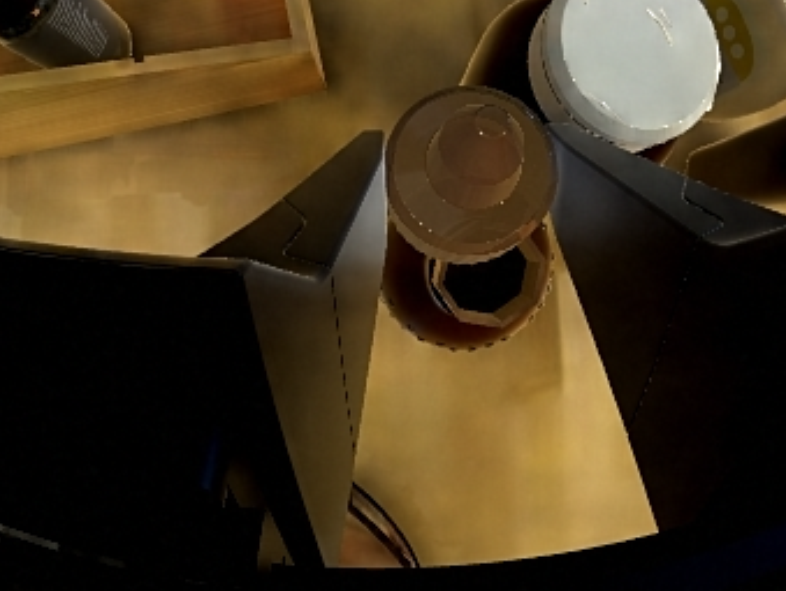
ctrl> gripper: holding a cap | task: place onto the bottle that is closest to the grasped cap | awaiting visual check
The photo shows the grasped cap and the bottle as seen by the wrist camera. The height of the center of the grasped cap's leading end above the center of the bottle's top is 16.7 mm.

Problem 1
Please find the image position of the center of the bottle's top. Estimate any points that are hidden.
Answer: (492, 274)
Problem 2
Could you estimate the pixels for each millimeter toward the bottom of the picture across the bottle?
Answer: 4.4
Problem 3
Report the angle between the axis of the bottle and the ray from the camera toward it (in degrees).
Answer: 11
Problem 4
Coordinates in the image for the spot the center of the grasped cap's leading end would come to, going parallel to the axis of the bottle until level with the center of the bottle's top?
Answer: (453, 192)
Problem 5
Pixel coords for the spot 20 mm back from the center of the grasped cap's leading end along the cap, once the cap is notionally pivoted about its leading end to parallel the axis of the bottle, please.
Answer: (480, 177)
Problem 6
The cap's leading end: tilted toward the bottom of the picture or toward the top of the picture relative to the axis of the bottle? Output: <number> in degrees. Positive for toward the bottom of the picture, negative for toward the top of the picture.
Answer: +9
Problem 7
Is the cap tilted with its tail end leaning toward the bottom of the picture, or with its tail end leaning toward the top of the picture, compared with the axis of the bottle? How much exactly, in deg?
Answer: 9° up
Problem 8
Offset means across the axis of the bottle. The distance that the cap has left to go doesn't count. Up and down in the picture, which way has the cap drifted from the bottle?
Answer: Up
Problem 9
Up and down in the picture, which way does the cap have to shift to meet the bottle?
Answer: Down
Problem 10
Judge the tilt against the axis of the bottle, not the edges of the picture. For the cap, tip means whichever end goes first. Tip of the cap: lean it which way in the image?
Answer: Left
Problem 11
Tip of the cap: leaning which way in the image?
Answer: Right
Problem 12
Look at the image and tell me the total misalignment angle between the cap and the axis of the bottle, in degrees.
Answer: 9
